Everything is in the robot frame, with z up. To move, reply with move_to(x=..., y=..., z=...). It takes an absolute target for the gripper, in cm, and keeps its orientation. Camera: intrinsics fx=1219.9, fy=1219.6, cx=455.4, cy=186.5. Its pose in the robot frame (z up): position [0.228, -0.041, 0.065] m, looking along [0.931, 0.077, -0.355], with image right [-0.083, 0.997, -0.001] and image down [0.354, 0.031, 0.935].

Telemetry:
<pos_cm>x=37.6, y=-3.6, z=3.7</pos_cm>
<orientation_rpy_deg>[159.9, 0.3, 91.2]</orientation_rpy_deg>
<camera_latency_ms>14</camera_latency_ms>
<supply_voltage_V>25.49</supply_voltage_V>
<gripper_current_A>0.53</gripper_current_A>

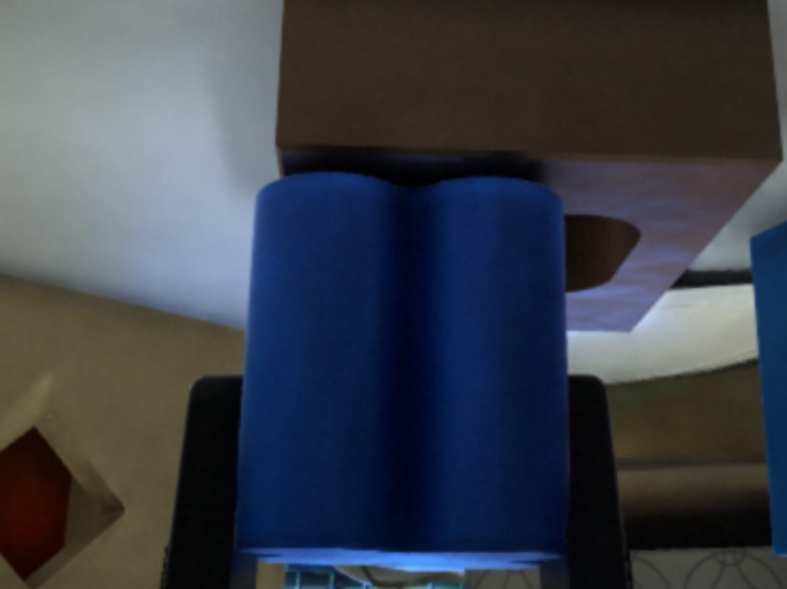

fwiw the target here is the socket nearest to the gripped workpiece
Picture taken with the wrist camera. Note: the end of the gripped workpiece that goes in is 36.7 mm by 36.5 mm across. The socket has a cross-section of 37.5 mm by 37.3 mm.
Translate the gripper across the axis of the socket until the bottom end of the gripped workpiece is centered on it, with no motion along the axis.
move_to(x=39.8, y=-2.2, z=3.7)
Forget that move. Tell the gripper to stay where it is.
move_to(x=37.6, y=-3.6, z=3.7)
